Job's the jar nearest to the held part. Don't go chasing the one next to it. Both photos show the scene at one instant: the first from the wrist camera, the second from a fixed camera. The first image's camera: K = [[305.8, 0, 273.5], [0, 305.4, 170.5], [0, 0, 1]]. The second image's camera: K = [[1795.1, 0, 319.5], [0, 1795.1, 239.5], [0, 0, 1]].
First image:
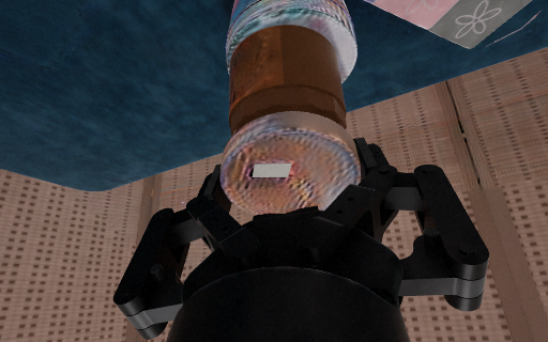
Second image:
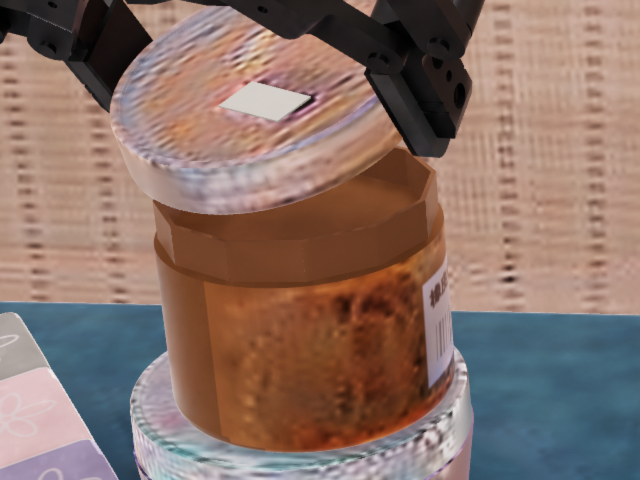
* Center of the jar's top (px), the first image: x=288, y=137
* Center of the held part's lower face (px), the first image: x=289, y=165
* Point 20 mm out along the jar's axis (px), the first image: x=290, y=164
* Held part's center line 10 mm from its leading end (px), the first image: x=290, y=177
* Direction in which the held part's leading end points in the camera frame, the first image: [-0.01, -0.74, 0.67]
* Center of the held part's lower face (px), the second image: x=277, y=112
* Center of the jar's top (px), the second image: x=294, y=186
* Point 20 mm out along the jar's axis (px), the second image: x=287, y=116
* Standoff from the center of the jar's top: 22.6 mm
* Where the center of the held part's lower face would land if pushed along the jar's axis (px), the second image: x=285, y=191
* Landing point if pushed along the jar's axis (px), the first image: x=287, y=134
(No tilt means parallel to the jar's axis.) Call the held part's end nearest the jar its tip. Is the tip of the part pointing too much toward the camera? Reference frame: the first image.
No
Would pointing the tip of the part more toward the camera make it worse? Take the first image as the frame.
No
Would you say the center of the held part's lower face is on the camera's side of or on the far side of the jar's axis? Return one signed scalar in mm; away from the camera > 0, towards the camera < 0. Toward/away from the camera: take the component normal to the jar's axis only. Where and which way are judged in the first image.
-4.3
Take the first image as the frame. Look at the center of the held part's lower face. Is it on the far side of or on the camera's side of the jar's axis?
Camera's side
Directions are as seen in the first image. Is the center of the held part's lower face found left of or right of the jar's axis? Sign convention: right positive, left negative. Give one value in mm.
-0.5
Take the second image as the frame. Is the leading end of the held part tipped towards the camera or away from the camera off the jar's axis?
Away
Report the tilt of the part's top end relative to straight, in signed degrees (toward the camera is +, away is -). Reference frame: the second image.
+14.1°
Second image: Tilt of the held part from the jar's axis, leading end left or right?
Right
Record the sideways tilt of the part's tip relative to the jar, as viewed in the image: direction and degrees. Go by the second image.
Right, 11.8°
